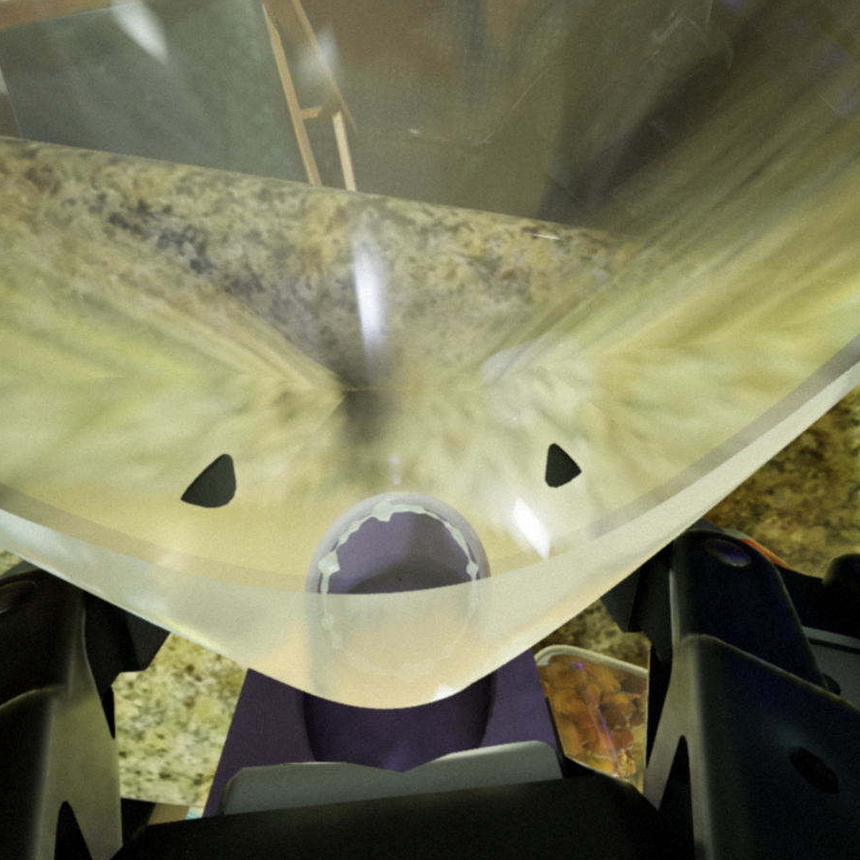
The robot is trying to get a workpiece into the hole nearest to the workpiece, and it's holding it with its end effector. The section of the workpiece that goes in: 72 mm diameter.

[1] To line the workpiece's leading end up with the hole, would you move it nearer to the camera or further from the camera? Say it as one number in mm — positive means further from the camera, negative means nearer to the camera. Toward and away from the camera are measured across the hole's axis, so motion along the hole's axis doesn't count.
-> -16.4
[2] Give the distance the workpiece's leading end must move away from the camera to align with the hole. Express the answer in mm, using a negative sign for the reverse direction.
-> -16.4
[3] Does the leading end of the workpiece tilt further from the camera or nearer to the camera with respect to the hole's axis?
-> Further
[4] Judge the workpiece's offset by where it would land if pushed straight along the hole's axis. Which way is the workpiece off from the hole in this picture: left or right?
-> right
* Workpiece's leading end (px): [400, 580]
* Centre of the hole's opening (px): [398, 648]
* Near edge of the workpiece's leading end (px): [402, 692]
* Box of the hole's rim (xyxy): [295, 553, 497, 804]
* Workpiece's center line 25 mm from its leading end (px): [399, 552]
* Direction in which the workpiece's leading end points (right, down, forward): [-0.03, 0.77, 0.64]
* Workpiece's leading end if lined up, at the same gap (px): [398, 630]
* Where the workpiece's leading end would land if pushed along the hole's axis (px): [400, 600]
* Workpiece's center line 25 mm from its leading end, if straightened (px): [399, 544]
